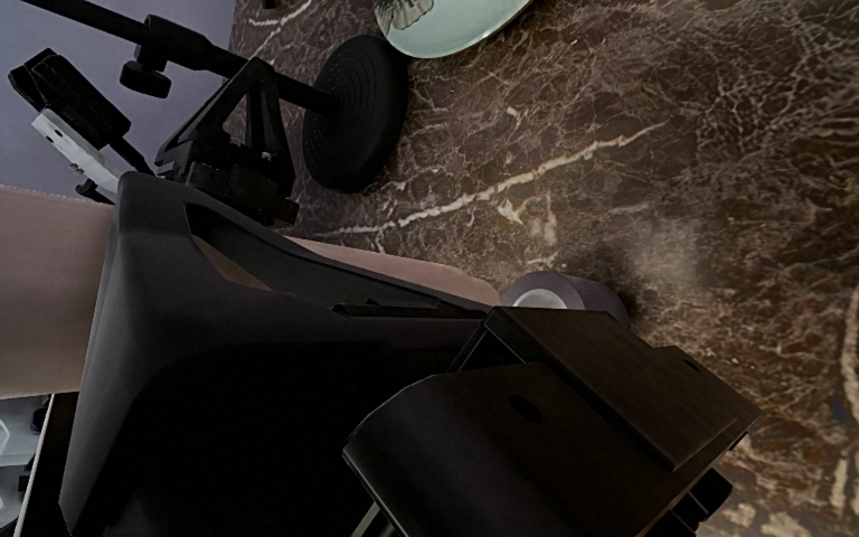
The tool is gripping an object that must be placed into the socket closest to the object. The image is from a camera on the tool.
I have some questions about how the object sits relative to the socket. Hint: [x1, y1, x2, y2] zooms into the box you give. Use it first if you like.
[420, 250, 590, 420]
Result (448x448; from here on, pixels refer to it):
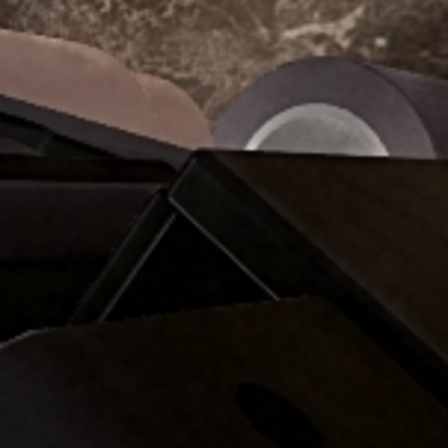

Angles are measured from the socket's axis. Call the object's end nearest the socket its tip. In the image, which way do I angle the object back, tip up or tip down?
Tip down

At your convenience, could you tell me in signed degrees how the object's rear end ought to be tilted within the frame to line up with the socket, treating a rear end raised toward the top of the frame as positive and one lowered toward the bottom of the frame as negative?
+3°

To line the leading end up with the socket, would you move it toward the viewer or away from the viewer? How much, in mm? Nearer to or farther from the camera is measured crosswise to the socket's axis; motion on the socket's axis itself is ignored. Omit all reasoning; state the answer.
6 mm toward

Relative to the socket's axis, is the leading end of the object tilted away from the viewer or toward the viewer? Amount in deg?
13 degrees away
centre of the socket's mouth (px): (309, 206)
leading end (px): (140, 161)
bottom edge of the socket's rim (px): (300, 298)
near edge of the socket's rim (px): (388, 216)
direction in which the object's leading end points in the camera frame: [0.57, 0.08, 0.81]
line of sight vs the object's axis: 31 degrees
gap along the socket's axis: 33 mm
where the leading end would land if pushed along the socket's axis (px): (279, 178)
